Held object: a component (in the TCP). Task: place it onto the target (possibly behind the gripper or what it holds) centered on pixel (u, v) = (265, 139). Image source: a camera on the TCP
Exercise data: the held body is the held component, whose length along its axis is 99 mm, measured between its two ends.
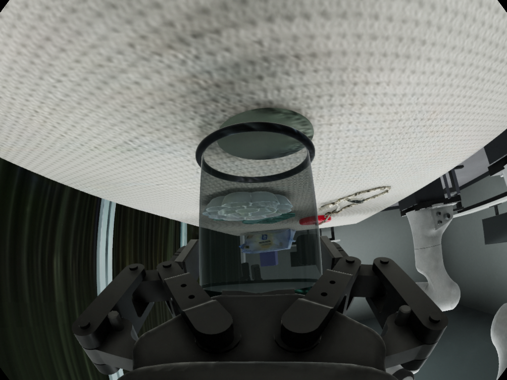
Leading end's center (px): (254, 155)
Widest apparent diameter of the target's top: 98 px
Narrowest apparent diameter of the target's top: 49 px
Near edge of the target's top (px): (264, 109)
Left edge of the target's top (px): (217, 143)
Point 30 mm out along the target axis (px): (268, 174)
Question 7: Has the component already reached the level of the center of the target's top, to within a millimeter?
No
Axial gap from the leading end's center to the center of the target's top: 13.4 mm
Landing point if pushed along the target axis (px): (254, 140)
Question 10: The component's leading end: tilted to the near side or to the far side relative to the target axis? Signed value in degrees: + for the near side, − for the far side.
-3
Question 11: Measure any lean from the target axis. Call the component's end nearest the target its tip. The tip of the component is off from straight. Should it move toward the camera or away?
toward
